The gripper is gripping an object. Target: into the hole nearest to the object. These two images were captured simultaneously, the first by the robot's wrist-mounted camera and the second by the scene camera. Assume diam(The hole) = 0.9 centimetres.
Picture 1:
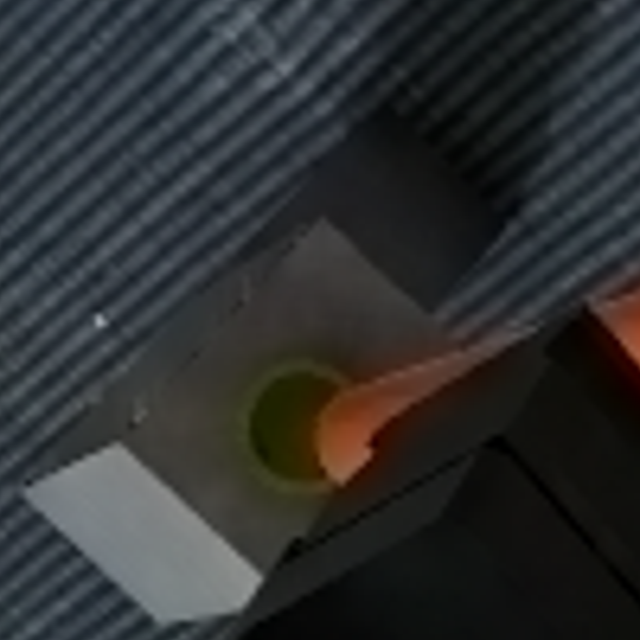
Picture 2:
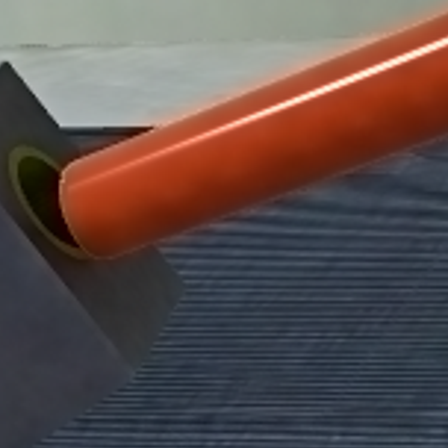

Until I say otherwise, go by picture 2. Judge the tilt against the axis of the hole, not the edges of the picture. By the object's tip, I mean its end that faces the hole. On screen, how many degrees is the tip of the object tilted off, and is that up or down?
12°, up
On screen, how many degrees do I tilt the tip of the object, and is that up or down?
12°, down
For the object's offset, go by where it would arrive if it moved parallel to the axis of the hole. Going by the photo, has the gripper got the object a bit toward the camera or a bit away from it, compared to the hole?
A bit toward the camera, 3.6 mm.
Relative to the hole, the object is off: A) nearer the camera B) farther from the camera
A
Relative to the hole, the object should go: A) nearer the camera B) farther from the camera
B
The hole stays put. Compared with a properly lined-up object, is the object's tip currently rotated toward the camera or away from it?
The tip is rotated 6° away from the camera.
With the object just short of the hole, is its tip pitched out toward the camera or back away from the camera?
Back away from the camera
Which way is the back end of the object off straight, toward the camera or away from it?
Toward the camera, by 6°.
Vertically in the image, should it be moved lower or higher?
Higher
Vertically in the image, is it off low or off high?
Low
